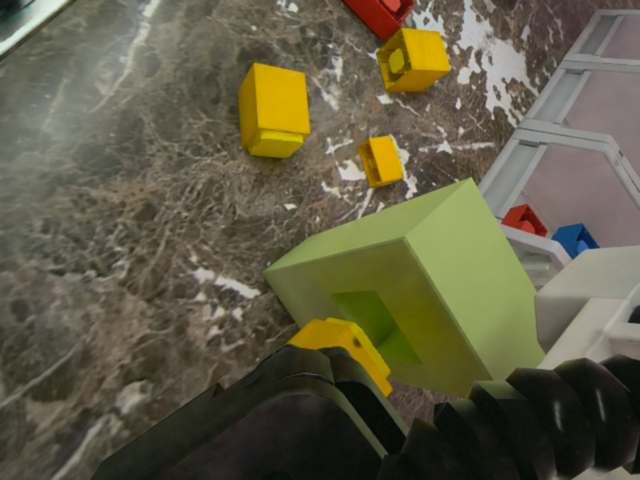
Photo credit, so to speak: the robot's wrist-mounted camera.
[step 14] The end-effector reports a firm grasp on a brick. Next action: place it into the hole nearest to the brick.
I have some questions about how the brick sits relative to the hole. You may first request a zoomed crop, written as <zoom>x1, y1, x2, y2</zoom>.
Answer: <zoom>280, 250, 440, 410</zoom>
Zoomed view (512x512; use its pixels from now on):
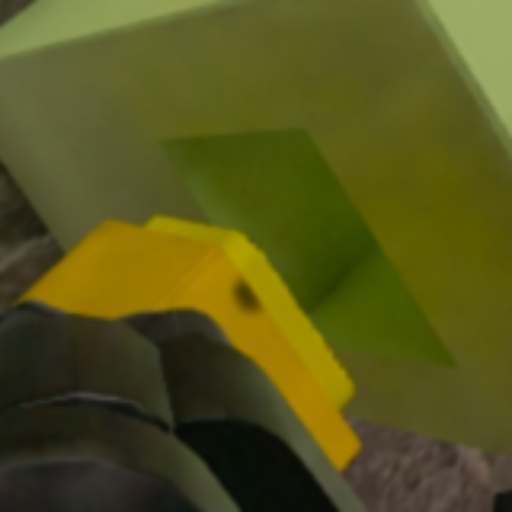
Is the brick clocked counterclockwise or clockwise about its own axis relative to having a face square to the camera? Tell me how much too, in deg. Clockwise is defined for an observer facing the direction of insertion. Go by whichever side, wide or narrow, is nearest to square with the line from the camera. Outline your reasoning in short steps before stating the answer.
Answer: Across its leading end, its midline runs from [195, 221] to [304, 376]
Square to the camera, that would run from [178, 225] to [325, 377]
So it's rolled about 28° clockwise
Answer: Clockwise, 28°
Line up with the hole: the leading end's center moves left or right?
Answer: Left
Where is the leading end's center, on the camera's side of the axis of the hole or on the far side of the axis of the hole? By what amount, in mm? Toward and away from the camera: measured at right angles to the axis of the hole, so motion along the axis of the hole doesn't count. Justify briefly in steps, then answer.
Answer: Leading end at [250, 300], hole at [295, 245]
Gap along the axis ≈ 9.9 mm
Pushed straight in, it lands at [298, 251]
Its miss has a component of 2.3 px away from the camera
Scale that way ≈ 3.23 px/mm
Offset = 2.3 / 3.23 = 0.7 mm
Answer: Far side, 0.7 mm
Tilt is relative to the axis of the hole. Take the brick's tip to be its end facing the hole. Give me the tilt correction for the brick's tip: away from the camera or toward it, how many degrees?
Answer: Away from the camera, 5°
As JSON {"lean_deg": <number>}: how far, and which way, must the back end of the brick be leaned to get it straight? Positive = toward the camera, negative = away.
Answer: {"lean_deg": 5}
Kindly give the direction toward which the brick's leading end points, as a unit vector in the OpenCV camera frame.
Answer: [0.71, -0.58, 0.40]
